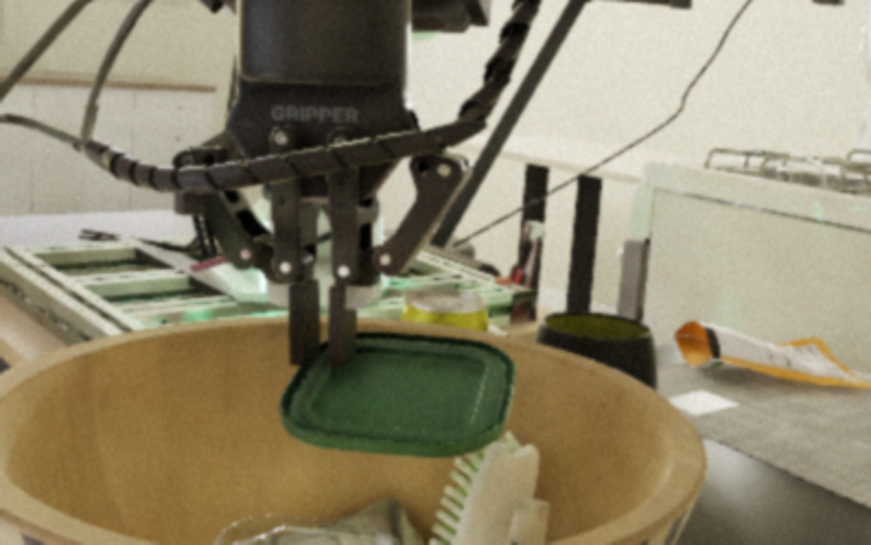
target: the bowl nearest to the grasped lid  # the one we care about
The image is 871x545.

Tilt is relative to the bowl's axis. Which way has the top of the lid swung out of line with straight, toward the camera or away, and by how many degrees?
Toward the camera, 10°

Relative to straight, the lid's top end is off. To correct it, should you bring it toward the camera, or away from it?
away

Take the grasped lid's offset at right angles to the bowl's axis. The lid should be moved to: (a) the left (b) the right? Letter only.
a

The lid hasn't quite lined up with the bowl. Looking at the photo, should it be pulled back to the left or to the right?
It should be pulled back to the left.

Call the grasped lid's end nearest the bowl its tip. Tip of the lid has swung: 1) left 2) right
2

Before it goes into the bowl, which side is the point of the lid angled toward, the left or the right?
It's angled toward the right.

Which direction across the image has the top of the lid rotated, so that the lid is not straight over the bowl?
Left
